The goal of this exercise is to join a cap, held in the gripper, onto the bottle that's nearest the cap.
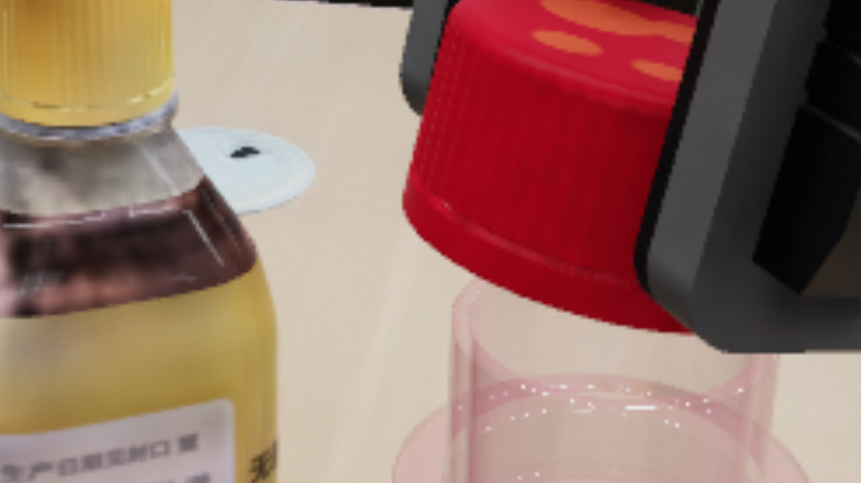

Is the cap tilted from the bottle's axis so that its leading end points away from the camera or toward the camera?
Toward

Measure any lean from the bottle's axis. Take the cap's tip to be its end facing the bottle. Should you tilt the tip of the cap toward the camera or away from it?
away

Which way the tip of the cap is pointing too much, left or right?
It points too much to the left.

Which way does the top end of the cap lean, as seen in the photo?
Right

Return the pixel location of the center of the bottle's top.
(615, 319)

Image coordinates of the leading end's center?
(596, 246)

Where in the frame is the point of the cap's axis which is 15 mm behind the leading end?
(649, 53)

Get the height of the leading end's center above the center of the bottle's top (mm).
6.6 mm

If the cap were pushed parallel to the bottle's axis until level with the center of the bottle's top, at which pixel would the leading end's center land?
(588, 324)
